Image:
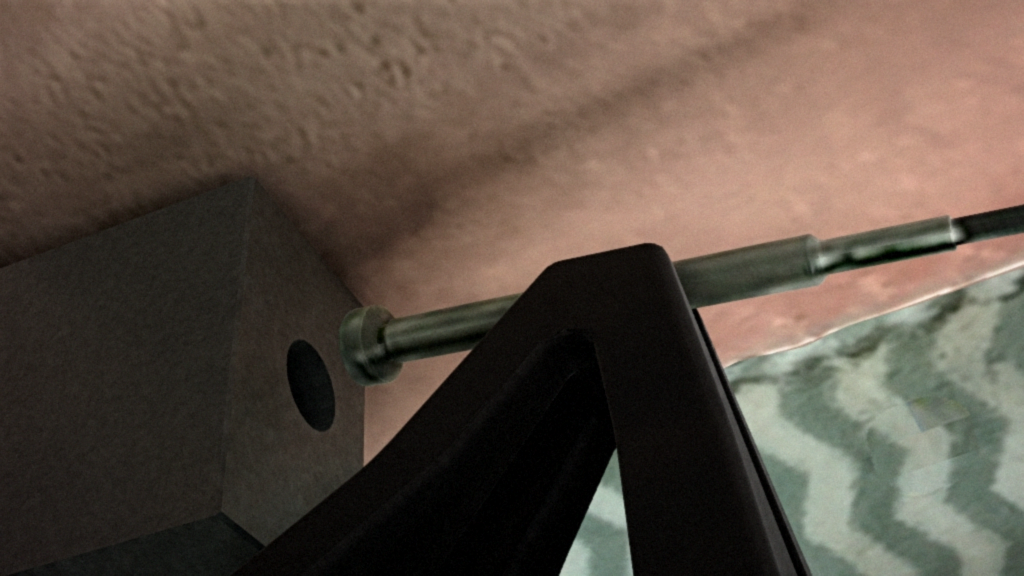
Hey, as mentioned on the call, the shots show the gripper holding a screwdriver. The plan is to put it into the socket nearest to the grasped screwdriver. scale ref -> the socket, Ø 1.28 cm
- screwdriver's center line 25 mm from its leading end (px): (530, 314)
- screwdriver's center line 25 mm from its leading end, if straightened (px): (536, 291)

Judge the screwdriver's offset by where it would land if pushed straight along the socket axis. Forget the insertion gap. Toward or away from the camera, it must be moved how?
Away from the camera

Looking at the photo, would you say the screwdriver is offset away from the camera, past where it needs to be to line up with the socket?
No
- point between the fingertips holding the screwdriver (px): (624, 286)
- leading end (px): (356, 348)
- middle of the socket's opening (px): (311, 385)
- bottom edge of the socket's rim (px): (326, 431)
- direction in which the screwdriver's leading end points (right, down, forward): [-0.88, 0.18, 0.43]
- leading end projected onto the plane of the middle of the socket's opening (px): (289, 370)
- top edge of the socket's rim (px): (297, 339)

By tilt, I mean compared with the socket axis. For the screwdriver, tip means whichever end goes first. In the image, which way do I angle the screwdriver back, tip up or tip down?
Tip down

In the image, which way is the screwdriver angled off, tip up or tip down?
Tip up

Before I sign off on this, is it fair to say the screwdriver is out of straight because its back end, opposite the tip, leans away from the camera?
No

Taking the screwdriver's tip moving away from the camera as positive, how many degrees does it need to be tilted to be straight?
-11°
